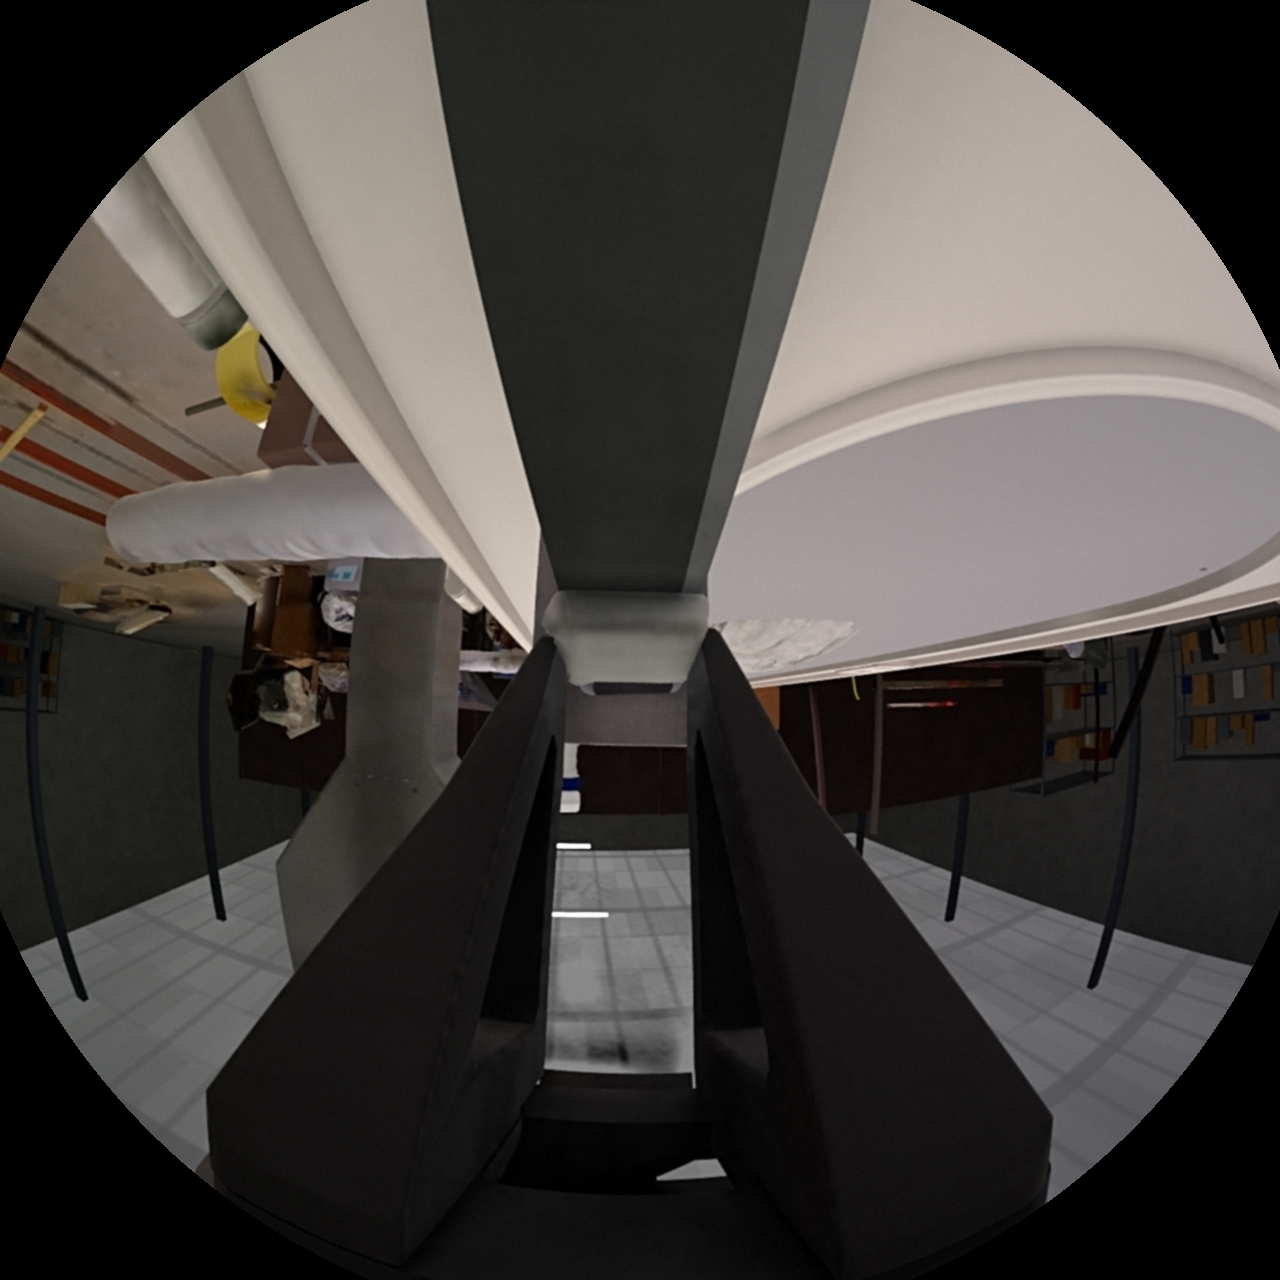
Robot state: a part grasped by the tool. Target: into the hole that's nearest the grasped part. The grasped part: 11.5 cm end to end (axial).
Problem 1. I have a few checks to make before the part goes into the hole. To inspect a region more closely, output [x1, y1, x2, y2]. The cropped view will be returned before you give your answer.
[420, 270, 980, 830]
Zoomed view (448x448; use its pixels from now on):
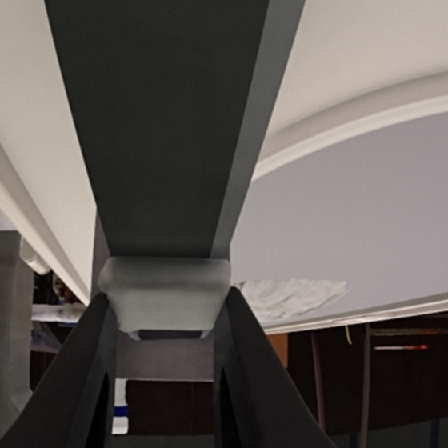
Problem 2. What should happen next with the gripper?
Swing the part's tail end 11.8° down in the image, pivoting on its leading end. Then slide it straight in.
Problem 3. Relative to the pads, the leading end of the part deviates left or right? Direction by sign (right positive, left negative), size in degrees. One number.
0.1
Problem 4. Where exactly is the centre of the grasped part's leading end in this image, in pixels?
[167, 320]
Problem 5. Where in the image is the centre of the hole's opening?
[169, 325]
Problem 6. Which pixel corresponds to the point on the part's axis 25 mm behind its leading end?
[168, 278]
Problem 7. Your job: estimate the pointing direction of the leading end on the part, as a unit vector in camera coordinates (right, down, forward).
[-0.03, 0.34, 0.94]
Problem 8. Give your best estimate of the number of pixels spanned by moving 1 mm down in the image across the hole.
3.5
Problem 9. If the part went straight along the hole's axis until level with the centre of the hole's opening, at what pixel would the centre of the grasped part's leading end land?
[168, 326]
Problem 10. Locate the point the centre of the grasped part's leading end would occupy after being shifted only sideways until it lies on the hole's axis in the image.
[167, 319]
